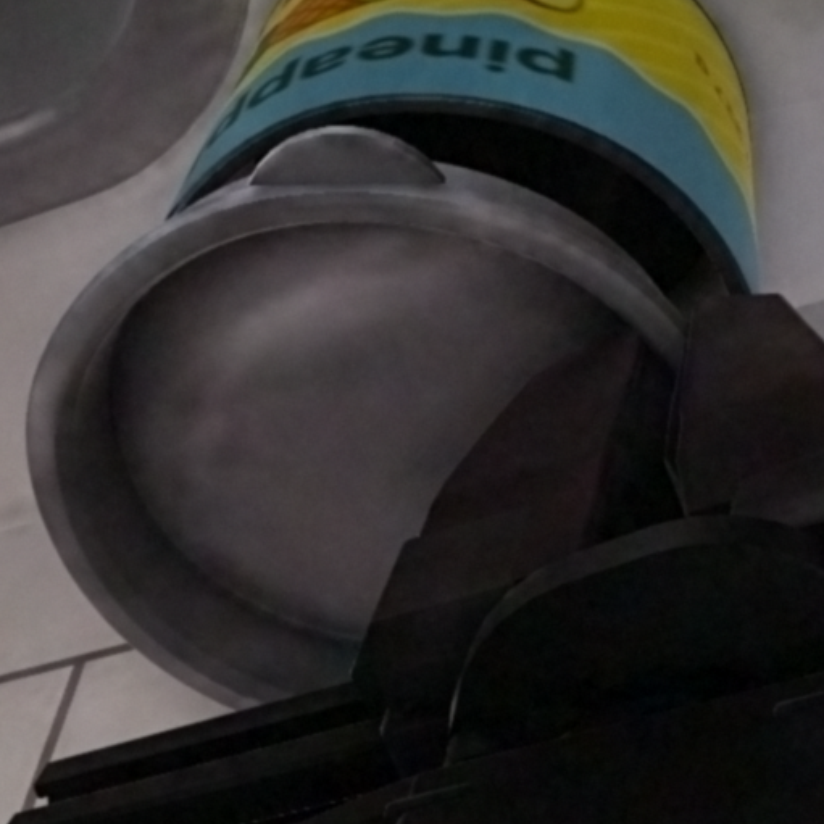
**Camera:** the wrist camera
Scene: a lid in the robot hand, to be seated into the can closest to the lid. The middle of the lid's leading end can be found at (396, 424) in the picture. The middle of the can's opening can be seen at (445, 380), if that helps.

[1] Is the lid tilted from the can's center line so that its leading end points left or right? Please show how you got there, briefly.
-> Leading end at (396, 424)
10 mm back along its center line: (384, 491)
If it were straight, that would be at (381, 491)
The difference has a component of 3.2 px right
At about 10.92 px/mm, that's 3.2 / 10.92 = 0.3 mm
Its back end leans asin(0.3 / 10) = 2° that way, so its leading end points left
Answer: Left
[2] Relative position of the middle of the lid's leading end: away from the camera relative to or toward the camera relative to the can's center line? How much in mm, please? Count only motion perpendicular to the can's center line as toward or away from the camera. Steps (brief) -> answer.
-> Leading end at (396, 424), can at (445, 380)
Gap along the axis ≈ 9.1 mm
Pushed straight in, it lands at (409, 369)
Its miss has a component of 2.9 px toward the camera
Scale that way ≈ 7.92 px/mm
Offset = 2.9 / 7.92 = 0.4 mm
Answer: Toward, 0.4 mm
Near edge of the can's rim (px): (503, 118)
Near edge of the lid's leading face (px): (450, 159)
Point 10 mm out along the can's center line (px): (433, 441)
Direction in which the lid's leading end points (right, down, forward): [0.06, -0.58, 0.81]
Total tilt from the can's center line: 2°
